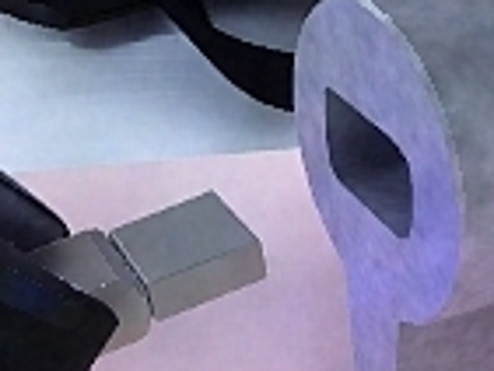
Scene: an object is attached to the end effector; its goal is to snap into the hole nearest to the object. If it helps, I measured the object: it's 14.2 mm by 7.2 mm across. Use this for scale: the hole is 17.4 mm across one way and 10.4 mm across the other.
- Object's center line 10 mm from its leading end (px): (148, 268)
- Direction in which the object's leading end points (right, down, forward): [0.92, -0.37, 0.14]
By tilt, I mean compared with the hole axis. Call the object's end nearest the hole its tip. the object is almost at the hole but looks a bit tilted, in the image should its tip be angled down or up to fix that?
its tip should be angled down.
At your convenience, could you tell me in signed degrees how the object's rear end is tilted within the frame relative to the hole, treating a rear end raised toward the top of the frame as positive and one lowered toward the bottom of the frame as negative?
-5°
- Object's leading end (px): (240, 231)
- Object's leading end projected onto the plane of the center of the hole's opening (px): (362, 194)
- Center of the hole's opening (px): (366, 163)
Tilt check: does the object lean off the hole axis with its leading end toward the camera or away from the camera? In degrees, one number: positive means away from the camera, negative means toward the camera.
-2
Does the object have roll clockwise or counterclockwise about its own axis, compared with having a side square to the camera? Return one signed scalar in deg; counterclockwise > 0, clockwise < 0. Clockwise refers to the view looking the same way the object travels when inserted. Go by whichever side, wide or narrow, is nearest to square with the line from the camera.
-34
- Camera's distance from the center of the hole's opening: 11.6 cm
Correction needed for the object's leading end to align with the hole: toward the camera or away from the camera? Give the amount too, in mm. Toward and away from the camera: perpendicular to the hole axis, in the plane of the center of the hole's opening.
3.1 mm toward
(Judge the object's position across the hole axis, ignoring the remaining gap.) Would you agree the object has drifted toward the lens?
No
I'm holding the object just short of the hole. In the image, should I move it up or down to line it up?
up
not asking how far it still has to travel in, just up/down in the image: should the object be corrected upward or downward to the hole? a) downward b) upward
b
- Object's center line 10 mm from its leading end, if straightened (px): (146, 260)
